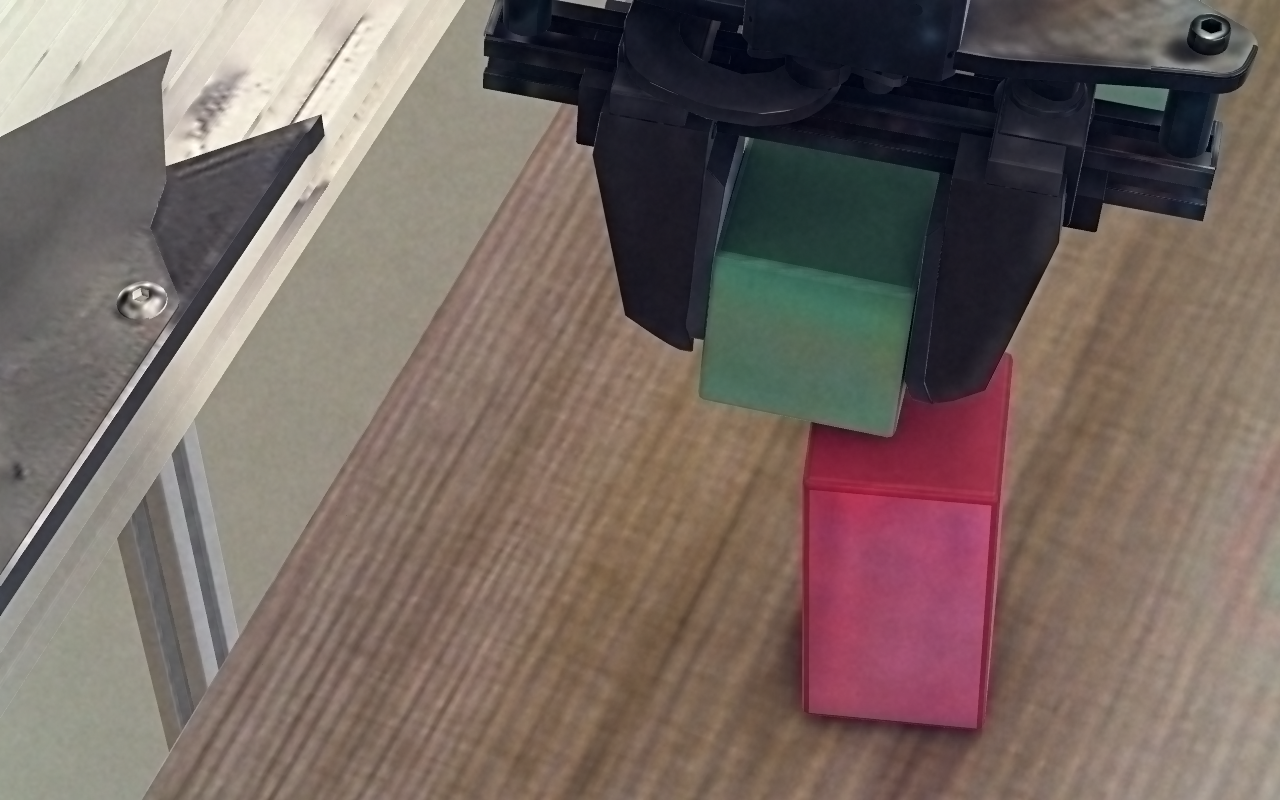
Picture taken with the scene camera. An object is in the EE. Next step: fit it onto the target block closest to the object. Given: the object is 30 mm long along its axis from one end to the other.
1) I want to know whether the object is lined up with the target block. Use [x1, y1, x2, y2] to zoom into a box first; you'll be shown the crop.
[450, 0, 1130, 680]
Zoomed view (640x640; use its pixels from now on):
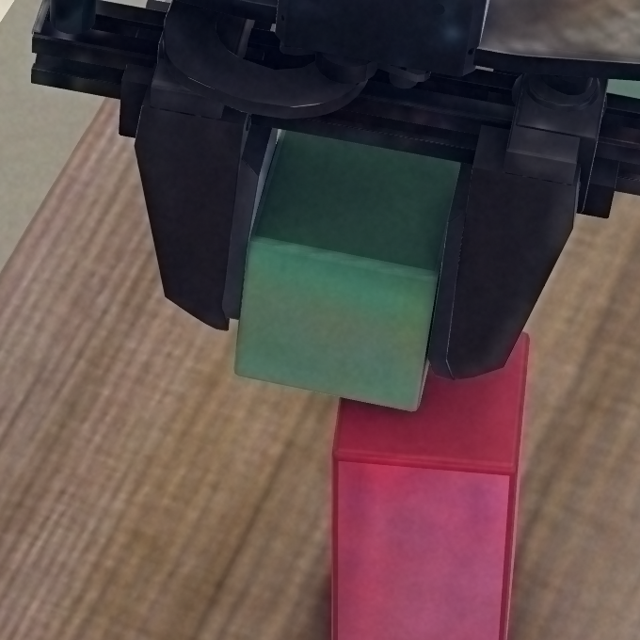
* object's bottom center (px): (341, 331)
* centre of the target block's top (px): (432, 390)
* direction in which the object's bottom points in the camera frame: [-0.06, 0.69, 0.72]
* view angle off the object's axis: 45°
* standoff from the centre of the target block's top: 7.8 mm
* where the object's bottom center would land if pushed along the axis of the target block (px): (341, 363)
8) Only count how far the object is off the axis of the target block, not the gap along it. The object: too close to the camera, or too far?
Too far
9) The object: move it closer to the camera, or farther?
Closer
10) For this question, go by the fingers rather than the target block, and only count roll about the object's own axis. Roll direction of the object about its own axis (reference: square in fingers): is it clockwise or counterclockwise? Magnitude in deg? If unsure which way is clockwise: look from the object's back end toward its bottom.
1° clockwise
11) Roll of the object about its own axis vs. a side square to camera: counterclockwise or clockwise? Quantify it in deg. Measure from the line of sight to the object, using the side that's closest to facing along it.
5° clockwise
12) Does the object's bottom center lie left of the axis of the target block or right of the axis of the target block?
left
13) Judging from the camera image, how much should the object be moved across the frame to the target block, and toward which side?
14.5 mm toward the right
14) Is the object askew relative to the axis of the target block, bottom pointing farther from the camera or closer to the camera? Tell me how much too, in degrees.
5° closer
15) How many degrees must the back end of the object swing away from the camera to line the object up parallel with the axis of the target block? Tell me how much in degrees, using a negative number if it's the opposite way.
-5
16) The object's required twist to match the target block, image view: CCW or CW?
CCW
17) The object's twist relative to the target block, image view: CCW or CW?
CW
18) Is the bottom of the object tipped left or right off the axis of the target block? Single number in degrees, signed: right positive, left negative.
-5
